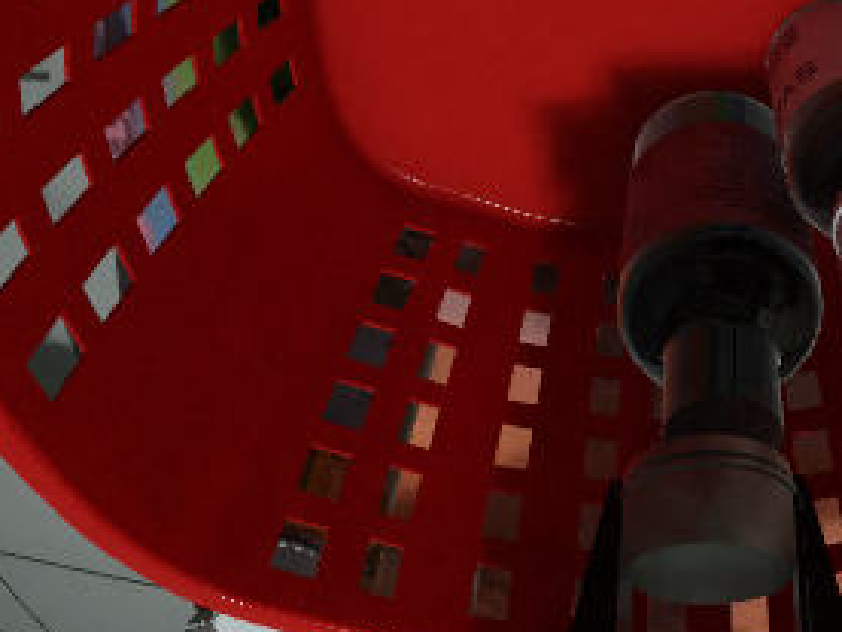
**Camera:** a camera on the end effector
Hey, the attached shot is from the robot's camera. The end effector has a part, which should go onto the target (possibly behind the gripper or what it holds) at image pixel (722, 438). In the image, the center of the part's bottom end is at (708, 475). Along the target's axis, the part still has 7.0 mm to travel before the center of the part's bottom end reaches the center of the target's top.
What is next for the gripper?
Swing the part's back end 8° nearer to the camera, pivoting on its leading end. Shift the part 2 mm to the right and 2 mm nearer to the camera. Then guide it straight on.
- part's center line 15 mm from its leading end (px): (709, 555)
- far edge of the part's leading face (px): (709, 511)
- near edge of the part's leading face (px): (707, 431)
